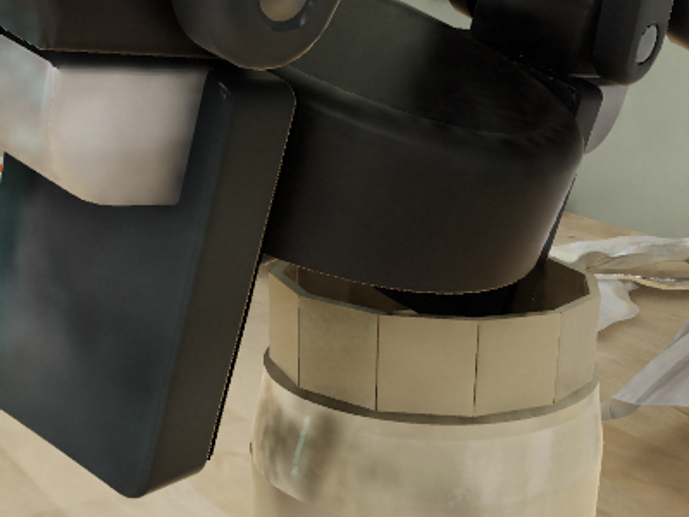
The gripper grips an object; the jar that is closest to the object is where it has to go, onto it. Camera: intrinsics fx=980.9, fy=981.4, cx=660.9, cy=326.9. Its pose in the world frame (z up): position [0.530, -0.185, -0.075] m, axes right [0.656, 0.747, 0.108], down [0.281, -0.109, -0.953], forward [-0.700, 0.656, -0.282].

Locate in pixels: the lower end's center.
(326, 172)
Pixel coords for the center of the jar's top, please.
(442, 273)
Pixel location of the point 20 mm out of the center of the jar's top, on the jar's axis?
(449, 122)
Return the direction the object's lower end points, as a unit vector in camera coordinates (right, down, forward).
[-0.42, 0.83, 0.37]
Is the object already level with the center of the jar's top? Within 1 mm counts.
No
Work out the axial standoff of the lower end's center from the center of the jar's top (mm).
15.6 mm
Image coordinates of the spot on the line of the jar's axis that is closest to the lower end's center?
(448, 156)
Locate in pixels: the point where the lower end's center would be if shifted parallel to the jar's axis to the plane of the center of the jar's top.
(324, 311)
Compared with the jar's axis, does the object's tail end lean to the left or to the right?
Right
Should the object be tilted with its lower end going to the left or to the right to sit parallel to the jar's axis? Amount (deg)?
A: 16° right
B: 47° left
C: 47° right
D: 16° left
A
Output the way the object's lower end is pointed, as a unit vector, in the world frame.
[-0.30, -0.16, -0.94]
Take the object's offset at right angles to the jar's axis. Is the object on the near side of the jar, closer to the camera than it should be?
Yes
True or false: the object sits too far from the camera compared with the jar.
False
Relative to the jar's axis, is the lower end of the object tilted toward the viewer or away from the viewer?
Away
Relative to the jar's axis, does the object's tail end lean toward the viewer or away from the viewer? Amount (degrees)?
Toward, 12°
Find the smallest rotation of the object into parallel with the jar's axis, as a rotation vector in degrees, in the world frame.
[9, -18, 0]
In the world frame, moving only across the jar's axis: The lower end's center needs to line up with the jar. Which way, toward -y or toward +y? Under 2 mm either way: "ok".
+y
